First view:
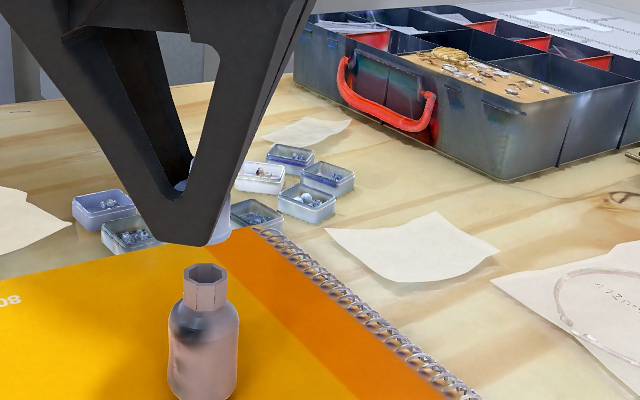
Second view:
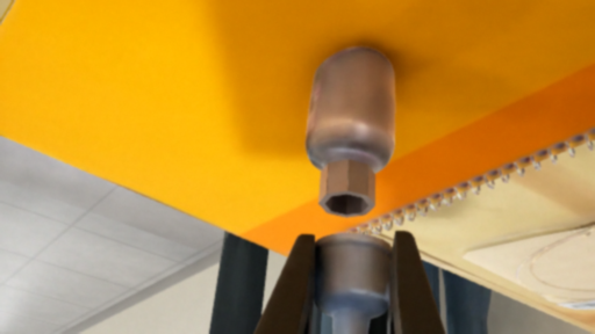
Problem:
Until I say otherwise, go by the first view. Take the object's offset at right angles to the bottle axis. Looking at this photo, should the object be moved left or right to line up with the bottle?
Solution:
It should be moved right.
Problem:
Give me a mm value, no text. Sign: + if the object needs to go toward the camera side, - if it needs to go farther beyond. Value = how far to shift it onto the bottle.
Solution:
2.4
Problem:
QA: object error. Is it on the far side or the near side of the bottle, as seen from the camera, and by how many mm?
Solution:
Far side, 2.4 mm
